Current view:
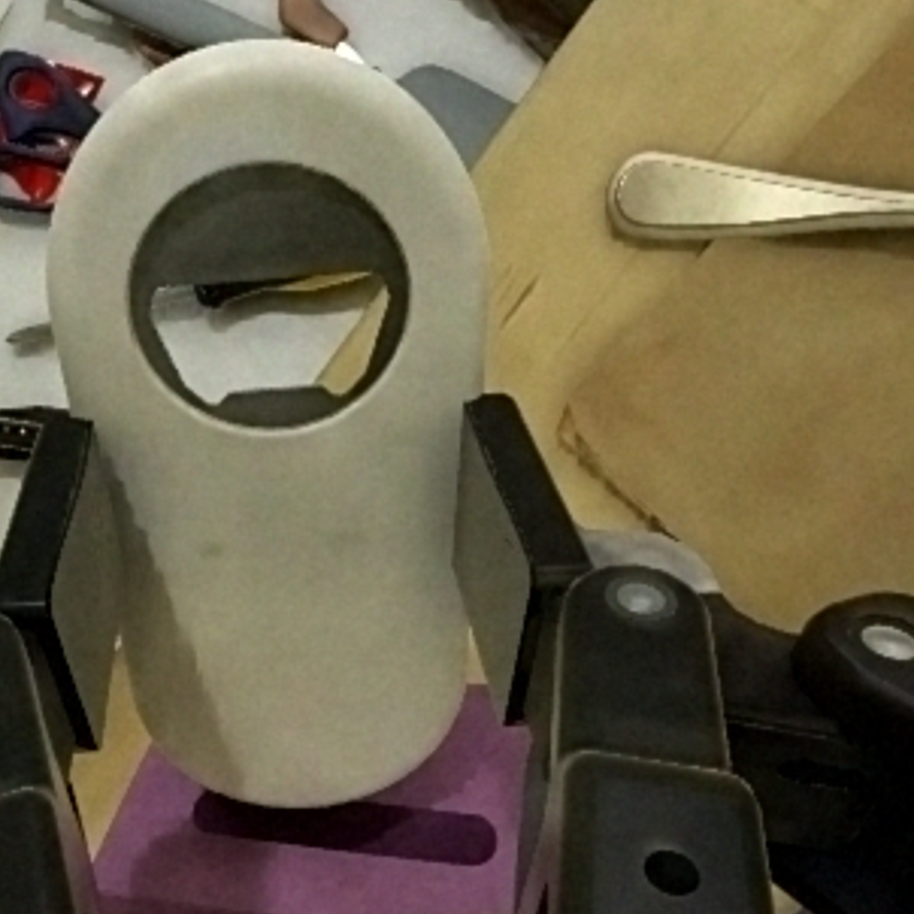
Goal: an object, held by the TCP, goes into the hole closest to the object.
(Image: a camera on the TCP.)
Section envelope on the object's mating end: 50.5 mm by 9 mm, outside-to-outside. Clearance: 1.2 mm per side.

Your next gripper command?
Tilt the object's tail end 2 deg towards the camera, pivoting on its leading end. Roll it 14 deg clockwise, as seen from its tail end. Move the object 5.0 mm right. Then guide it straight in.

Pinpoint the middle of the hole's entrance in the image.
x=339, y=824

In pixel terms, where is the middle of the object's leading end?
x=308, y=799

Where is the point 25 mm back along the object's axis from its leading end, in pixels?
x=298, y=681

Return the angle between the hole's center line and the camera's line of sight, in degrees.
41

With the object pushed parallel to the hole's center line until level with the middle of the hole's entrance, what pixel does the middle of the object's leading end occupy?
x=310, y=825

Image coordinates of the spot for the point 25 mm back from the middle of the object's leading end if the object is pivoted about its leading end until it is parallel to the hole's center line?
x=297, y=684

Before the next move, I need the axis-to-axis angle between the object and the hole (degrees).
2
